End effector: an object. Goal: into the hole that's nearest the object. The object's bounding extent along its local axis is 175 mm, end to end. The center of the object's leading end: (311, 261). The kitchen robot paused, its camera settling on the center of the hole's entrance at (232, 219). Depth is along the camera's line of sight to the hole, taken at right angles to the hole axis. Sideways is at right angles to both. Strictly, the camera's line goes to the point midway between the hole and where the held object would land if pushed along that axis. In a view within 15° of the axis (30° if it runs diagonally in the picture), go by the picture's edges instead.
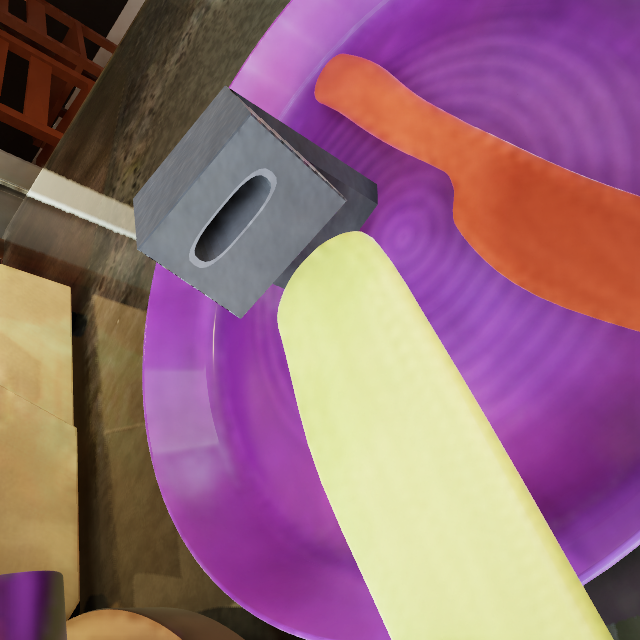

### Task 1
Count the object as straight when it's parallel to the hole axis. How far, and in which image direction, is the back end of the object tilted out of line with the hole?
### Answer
3° to the left

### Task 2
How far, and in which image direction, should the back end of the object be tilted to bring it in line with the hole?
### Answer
3° to the right

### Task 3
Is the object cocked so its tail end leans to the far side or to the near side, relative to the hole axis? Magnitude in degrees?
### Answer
1 degree to the far side

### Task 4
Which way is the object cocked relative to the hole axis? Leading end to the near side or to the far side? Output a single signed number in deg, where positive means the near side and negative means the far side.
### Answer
1
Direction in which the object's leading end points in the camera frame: [-0.23, -0.52, 0.83]

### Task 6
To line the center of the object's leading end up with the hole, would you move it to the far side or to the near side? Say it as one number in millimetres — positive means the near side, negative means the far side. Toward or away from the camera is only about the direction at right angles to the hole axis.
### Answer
-0.2
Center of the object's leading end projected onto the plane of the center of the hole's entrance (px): (268, 197)
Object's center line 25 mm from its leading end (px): (357, 352)
